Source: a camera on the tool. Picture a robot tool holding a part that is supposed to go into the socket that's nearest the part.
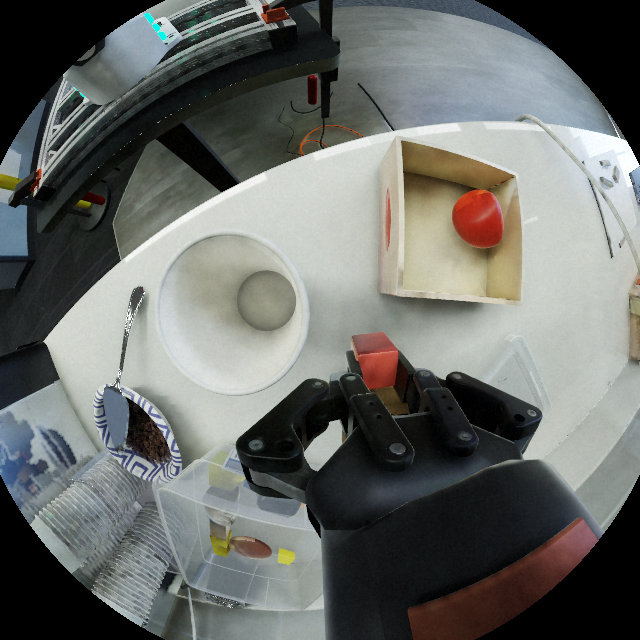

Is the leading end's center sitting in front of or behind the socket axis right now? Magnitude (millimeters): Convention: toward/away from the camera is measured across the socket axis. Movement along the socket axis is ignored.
5.6 mm behind
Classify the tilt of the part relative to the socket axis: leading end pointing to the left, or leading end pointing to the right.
Right
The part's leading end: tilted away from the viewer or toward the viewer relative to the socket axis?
Away
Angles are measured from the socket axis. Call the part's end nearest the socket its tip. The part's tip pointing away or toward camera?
away
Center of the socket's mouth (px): (404, 398)
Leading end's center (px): (372, 377)
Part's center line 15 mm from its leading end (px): (372, 358)
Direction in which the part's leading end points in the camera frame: [0.06, 0.96, 0.27]
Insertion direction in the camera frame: [-0.02, 0.99, 0.16]
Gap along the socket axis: 11.4 mm
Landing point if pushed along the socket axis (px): (370, 391)
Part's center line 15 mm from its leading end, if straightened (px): (374, 357)
